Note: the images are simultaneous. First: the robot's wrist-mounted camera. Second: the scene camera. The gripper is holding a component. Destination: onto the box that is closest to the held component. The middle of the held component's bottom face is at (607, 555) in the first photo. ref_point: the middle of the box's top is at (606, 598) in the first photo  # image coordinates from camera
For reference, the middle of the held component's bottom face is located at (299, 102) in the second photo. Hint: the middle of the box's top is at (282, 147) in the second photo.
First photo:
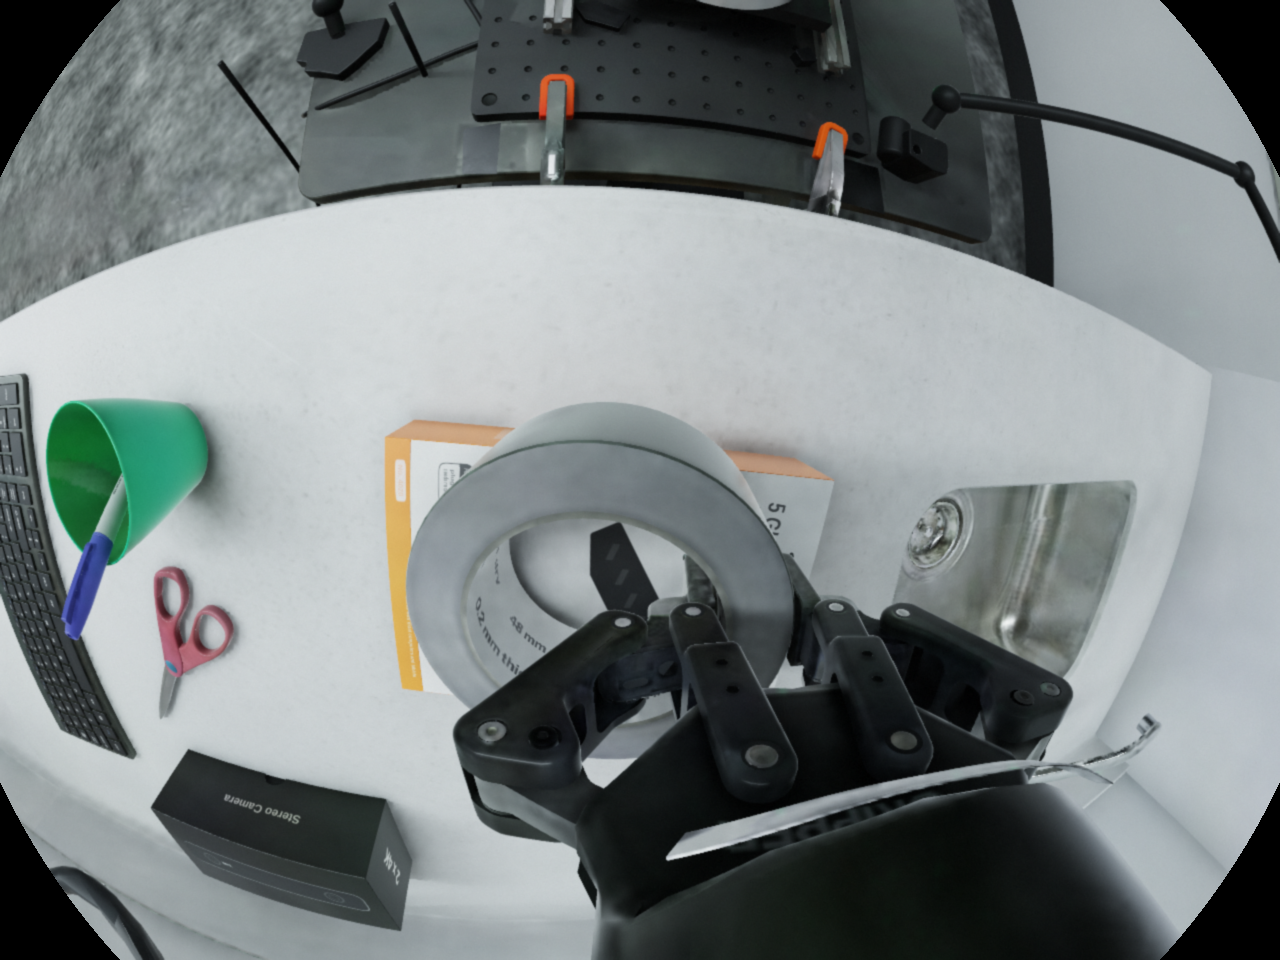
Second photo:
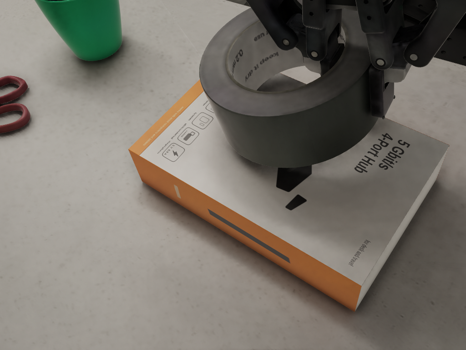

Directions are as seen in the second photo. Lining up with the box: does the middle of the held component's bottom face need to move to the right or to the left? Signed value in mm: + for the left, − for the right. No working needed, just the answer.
12

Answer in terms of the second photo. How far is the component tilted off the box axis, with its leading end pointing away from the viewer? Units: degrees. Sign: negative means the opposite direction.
-1

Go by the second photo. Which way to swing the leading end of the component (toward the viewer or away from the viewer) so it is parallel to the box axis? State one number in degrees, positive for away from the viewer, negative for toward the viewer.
1

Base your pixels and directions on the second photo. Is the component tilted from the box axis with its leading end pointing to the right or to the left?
Right

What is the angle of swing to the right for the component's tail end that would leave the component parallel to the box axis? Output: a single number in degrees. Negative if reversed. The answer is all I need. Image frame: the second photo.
11

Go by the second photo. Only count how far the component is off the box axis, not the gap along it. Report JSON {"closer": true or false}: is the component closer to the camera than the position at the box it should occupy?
{"closer": false}
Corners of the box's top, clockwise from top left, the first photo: (383, 435), (835, 479), (770, 700), (401, 689)
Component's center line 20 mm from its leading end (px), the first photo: (602, 584)
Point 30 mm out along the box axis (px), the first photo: (614, 637)
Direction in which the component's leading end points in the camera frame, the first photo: [0.03, -0.34, 0.94]
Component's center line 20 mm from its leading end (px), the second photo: (293, 82)
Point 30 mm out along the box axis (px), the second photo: (282, 119)
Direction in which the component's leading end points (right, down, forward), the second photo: [0.29, 0.58, 0.76]
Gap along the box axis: 18 mm
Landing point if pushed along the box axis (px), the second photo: (299, 119)
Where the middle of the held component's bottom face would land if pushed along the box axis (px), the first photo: (603, 537)

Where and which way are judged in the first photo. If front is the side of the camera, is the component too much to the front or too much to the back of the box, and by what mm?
Too much to the front, 29 mm.

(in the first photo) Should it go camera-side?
No.
